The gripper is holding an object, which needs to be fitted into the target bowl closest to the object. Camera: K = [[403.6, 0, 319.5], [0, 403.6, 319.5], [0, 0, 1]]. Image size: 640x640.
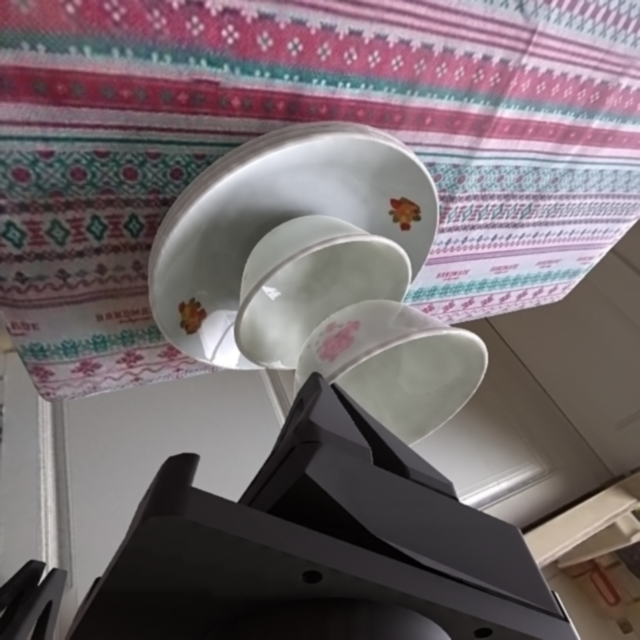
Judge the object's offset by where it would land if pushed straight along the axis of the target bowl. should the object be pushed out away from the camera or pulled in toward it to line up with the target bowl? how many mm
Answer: pulled in toward the camera, 15.1 mm
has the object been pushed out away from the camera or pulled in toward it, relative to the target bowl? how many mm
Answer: pushed out away from the camera, 15.1 mm
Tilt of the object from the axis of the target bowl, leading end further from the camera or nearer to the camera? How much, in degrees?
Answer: 7.5° further
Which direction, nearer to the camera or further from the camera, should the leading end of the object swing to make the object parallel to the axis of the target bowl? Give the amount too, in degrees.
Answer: 7.5° nearer
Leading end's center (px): (349, 335)
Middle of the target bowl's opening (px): (328, 312)
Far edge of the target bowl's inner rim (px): (349, 349)
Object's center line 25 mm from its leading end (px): (368, 366)
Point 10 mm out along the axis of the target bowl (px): (335, 325)
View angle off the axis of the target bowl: 56.0°
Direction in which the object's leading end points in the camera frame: [-0.36, -0.66, 0.66]
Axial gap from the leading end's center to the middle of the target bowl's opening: 11.0 mm
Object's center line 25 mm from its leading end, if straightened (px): (368, 369)
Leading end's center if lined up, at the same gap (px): (336, 327)
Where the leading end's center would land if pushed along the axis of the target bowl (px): (341, 321)
